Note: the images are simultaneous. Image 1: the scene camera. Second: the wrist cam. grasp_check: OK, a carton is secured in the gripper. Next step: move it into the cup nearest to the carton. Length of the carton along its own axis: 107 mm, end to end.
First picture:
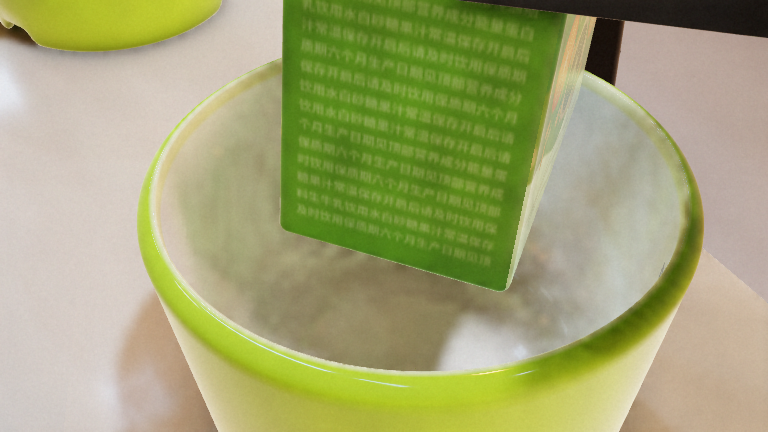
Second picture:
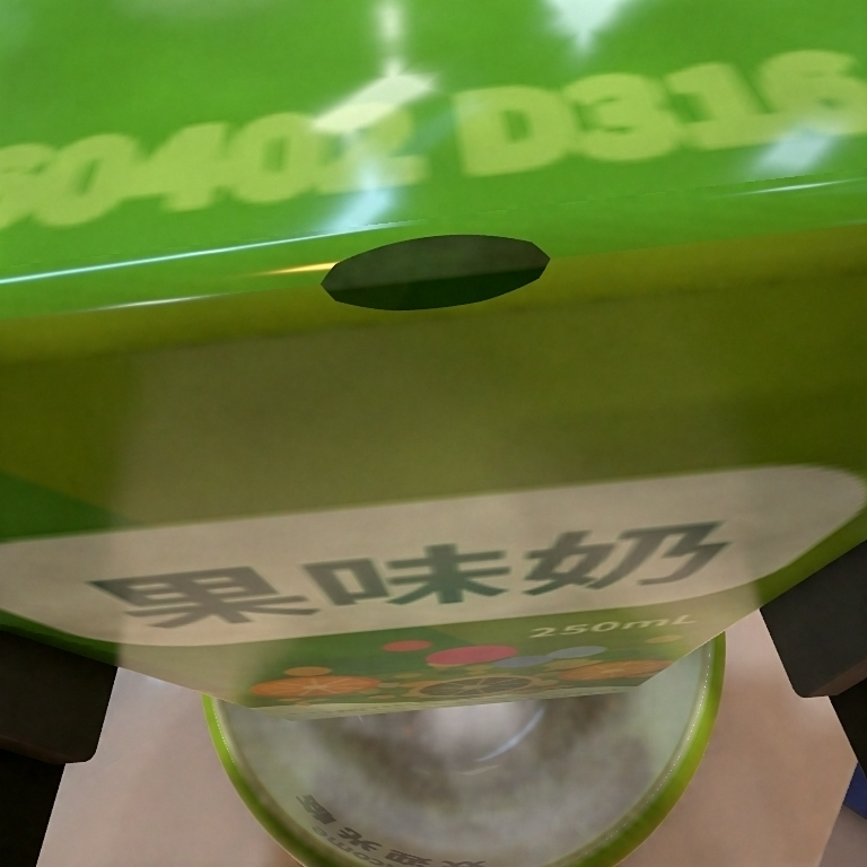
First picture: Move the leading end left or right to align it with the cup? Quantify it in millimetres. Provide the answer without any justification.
left, 4.4 mm

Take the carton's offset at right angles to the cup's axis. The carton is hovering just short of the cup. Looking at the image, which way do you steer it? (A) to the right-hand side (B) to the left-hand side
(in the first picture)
B

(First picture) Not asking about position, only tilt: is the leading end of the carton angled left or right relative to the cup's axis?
left

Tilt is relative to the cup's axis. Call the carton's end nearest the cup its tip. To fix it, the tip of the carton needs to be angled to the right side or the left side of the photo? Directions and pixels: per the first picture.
It needs to be angled to the right side.

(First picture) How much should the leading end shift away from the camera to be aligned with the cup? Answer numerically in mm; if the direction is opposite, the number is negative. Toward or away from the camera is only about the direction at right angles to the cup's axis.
1.1

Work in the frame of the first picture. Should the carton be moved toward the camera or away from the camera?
away from the camera
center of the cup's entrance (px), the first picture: (418, 172)
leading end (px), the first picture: (441, 160)
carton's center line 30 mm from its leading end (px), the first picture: (460, 25)
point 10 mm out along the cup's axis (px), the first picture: (418, 131)
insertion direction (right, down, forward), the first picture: [0.01, 0.76, 0.65]
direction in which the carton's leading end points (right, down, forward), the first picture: [-0.08, 0.76, 0.65]
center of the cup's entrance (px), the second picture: (448, 580)
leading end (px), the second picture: (449, 594)
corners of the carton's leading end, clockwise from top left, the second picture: (296, 514), (588, 485), (636, 691), (285, 722)
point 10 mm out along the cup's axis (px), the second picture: (444, 561)
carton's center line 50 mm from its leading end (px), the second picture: (428, 488)
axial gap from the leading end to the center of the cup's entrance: 4.1 mm
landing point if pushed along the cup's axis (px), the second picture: (451, 601)
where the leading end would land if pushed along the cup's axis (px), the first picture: (440, 176)
